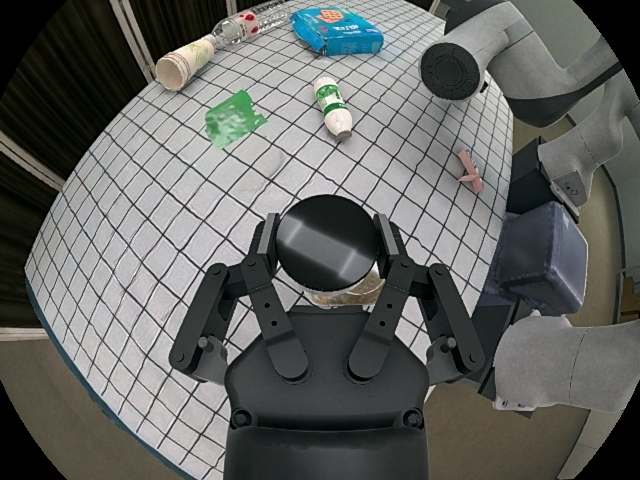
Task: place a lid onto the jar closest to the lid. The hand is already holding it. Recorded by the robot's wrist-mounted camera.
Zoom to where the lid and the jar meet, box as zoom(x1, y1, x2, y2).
zoom(230, 140, 450, 360)
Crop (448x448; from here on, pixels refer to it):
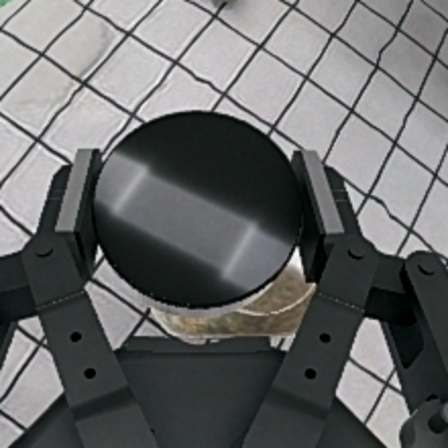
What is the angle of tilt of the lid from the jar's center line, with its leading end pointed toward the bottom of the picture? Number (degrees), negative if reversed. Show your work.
Leading end at [196, 221]
10 mm back along its center line: [197, 209]
If it were straight, that would be at [201, 214]
The difference has a component of 4.4 px toward the top of the picture
At about 3.21 px/mm, that's 4.4 / 3.21 = 1.4 mm
Its back end leans asin(1.4 / 10) = 8° that way, so its leading end points toward the bottom of the picture
=> 8
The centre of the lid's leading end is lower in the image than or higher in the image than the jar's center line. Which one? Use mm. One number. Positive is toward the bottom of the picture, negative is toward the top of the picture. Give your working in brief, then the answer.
Leading end at [196, 221], jar at [264, 248]
Gap along the axis ≈ 33.9 mm
Pushed straight on, it lands at [185, 238]
Its miss has a component of 8.7 px toward the top of the picture
Scale that way ≈ 2.5 px/mm
Offset = 8.7 / 2.5 = 3.5 mm
=> -3.5
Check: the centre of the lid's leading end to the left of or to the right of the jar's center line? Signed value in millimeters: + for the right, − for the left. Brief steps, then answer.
Leading end at [196, 221], jar at [264, 248]
Gap along the axis ≈ 33.9 mm
Pushed straight on, it lands at [185, 238]
Its miss has a component of 79.0 px to the left
Scale that way ≈ 2.49 px/mm
Offset = 79.0 / 2.49 = 31.7 mm
=> -31.7
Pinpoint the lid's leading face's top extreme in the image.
[195, 136]
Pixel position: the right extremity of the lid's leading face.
[292, 219]
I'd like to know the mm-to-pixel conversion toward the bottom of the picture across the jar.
2.5
